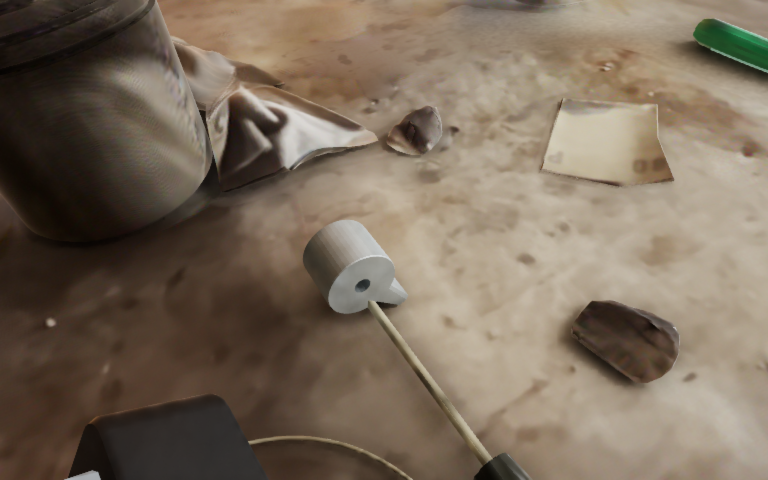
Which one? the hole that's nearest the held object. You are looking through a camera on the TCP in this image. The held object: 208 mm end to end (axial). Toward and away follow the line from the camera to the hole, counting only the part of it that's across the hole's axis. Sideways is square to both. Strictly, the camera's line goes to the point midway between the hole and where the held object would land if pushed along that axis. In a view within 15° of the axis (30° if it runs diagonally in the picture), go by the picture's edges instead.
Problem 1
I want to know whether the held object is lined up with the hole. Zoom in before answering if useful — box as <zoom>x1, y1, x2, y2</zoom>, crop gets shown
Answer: <zoom>340, 250, 440, 350</zoom>
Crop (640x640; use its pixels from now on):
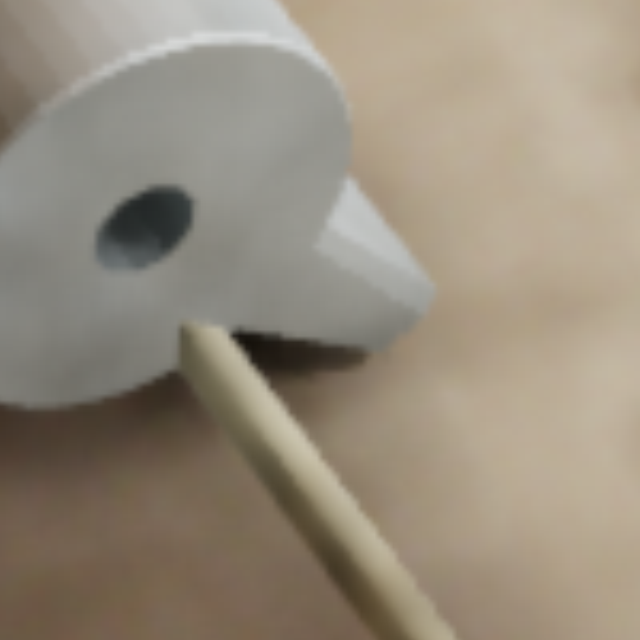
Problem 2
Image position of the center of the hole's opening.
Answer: [144, 229]
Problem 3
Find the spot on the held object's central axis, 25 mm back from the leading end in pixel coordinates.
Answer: [383, 596]
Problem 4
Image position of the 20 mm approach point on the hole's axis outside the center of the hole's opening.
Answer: [301, 448]
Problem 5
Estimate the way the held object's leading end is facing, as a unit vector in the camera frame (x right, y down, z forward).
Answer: [-0.51, -0.59, 0.63]
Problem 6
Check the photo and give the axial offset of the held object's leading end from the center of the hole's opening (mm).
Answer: 2.8 mm
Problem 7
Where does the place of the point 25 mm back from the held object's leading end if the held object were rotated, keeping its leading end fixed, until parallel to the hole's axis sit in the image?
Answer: [379, 601]
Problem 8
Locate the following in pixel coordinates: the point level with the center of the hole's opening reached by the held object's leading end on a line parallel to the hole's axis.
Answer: [159, 291]
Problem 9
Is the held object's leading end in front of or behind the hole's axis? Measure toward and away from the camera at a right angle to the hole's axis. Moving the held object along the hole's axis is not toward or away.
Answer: behind
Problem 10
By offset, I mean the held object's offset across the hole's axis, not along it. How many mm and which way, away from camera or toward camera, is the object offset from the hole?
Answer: 6.5 mm away from the camera.
